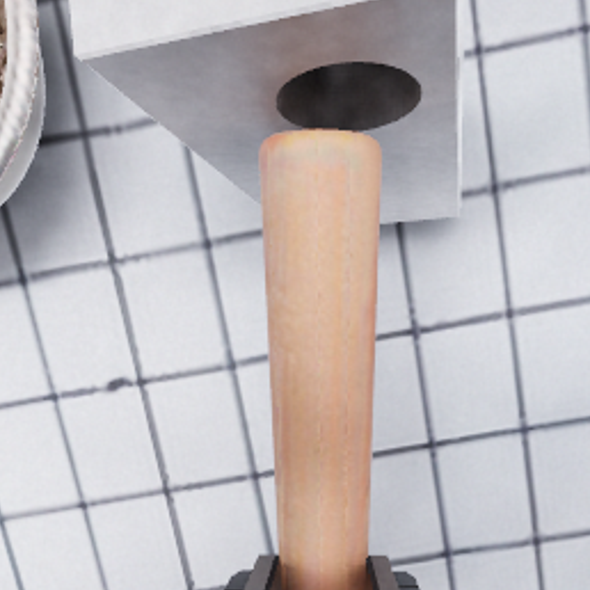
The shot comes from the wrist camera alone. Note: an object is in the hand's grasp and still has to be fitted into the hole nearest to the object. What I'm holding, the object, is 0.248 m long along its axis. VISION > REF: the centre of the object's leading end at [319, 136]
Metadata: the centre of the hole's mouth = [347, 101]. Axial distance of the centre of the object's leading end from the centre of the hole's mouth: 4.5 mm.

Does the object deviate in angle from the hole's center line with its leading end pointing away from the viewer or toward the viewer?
toward
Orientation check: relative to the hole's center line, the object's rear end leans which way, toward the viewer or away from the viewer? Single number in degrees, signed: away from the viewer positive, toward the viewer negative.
13
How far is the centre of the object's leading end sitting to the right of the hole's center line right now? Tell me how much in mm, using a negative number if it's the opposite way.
-6.2
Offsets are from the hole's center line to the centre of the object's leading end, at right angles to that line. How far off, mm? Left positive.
6.2 mm
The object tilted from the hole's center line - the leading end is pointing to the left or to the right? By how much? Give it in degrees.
right, 1°
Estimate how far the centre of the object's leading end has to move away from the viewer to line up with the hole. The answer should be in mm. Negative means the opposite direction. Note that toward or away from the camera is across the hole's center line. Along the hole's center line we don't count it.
-4.6
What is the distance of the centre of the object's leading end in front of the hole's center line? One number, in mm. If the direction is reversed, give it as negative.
-4.6
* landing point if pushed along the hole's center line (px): [319, 113]
